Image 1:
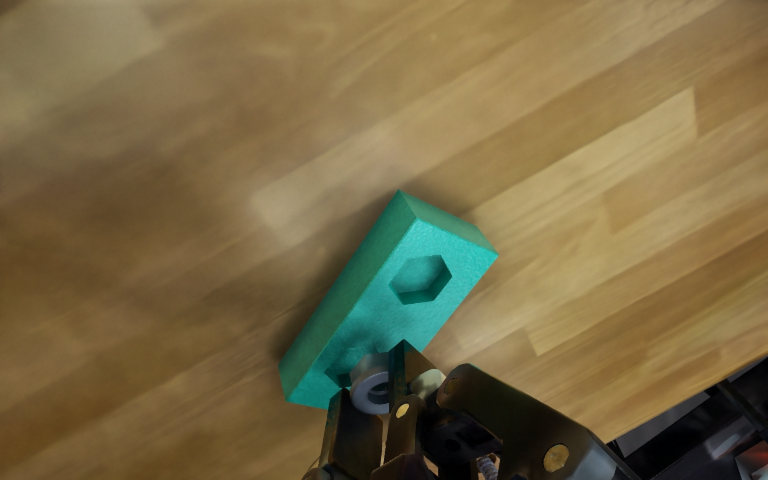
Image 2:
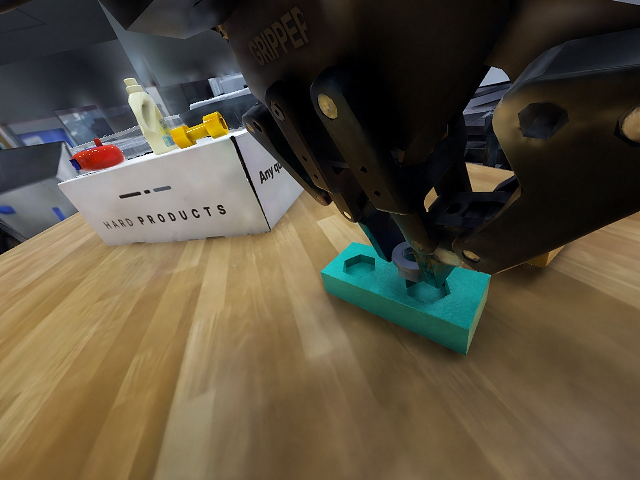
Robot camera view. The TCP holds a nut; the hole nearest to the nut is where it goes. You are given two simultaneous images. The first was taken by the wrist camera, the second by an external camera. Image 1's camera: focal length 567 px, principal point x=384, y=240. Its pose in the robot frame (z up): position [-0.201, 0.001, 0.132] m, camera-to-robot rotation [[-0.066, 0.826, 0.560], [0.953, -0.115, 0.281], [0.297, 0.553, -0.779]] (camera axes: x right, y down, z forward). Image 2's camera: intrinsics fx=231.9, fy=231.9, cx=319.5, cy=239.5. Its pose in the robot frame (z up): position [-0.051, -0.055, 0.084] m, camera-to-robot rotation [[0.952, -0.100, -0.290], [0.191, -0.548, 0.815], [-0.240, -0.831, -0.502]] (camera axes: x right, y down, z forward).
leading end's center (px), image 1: x=376, y=369
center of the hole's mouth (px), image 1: x=355, y=367
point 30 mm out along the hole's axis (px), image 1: x=377, y=429
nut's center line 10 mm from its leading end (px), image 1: x=382, y=389
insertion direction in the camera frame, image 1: [-0.30, -0.55, 0.78]
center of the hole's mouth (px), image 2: x=426, y=286
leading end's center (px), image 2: x=414, y=269
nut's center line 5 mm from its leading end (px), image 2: x=414, y=263
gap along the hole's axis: 7.8 mm
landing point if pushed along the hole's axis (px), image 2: x=415, y=279
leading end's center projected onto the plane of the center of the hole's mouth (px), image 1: x=371, y=354
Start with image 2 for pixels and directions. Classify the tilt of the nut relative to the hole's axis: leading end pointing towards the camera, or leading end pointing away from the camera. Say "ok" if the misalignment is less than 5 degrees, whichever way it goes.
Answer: ok
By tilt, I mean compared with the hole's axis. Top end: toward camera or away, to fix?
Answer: away
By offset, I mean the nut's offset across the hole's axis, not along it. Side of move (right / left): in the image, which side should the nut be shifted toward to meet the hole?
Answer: Right
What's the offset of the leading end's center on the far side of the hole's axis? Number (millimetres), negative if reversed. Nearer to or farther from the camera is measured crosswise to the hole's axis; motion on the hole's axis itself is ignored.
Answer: 5.2
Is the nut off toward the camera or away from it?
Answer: away
